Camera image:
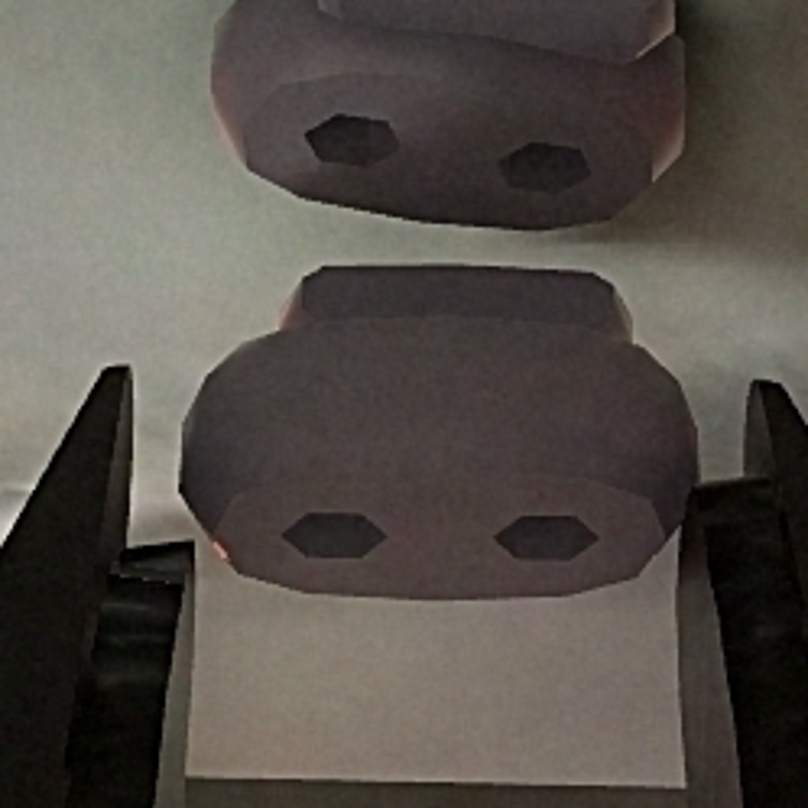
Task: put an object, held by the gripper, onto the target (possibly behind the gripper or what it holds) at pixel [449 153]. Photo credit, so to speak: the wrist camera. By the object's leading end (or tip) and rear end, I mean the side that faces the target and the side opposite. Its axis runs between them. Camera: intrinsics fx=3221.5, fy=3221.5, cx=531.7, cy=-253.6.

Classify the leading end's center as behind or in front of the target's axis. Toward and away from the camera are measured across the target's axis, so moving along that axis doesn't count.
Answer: Behind
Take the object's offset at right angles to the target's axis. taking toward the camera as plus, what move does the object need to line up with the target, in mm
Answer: +2 mm
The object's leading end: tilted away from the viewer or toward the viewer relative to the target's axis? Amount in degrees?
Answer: Away, 1 deg
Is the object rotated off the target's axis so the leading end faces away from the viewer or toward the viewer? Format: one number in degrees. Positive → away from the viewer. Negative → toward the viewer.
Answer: 1
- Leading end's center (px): [441, 386]
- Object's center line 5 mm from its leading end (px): [440, 490]
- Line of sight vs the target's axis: 57 deg
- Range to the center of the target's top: 14.8 cm
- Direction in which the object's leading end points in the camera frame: [-0.01, -0.76, 0.65]
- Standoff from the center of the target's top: 11 mm
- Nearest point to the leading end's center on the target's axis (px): [445, 364]
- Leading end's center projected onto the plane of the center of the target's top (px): [444, 177]
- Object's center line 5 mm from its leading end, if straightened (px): [439, 491]
